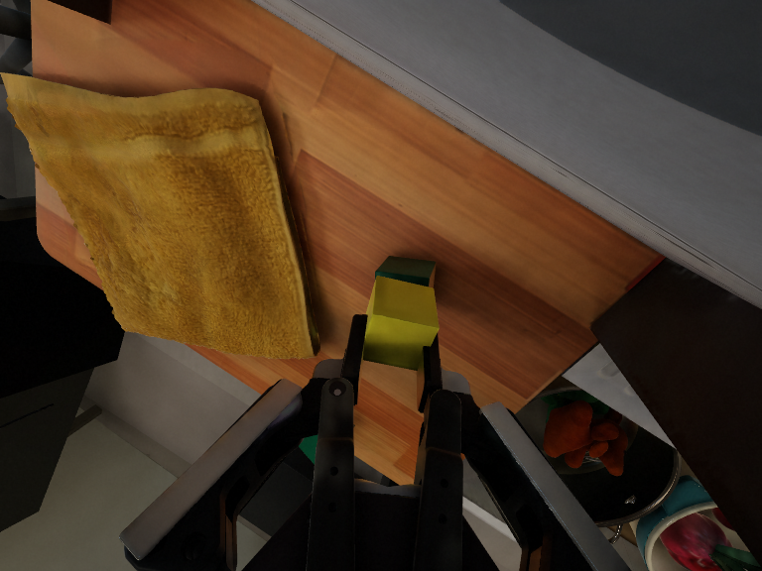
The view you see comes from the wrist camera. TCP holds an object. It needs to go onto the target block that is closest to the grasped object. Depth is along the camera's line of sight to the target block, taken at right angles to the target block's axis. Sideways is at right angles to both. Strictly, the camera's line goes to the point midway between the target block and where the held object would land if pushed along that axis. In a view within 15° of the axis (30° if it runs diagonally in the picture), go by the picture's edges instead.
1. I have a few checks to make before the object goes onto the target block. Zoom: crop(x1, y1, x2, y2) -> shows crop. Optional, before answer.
crop(330, 230, 480, 380)
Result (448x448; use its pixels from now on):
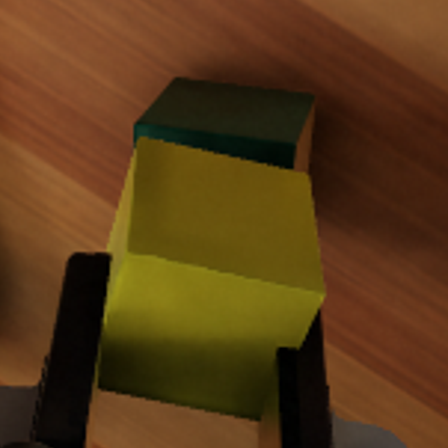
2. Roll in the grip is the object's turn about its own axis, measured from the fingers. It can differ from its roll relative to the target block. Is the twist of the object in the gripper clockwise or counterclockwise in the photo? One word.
clockwise
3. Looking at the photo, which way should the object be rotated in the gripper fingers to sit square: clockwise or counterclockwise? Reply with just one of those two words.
counterclockwise
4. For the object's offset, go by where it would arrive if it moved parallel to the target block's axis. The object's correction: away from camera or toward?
Away from the camera.
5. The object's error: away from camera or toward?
Toward the camera.
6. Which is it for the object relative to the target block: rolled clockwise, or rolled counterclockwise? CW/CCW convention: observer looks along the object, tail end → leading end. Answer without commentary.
Clockwise
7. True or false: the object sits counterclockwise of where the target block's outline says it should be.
False.
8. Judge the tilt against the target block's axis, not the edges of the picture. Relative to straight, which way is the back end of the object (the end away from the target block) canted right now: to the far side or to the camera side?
Far side
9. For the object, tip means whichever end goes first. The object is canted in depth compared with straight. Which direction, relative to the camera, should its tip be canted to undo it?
Away from the camera
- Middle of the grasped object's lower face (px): (201, 220)
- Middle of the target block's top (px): (207, 209)
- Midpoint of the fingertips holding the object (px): (184, 306)
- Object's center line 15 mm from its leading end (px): (200, 279)
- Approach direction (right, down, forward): [0.27, -0.37, 0.89]
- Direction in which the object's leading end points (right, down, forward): [0.05, -0.58, 0.81]
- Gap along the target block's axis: 8 mm
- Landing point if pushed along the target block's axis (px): (211, 201)
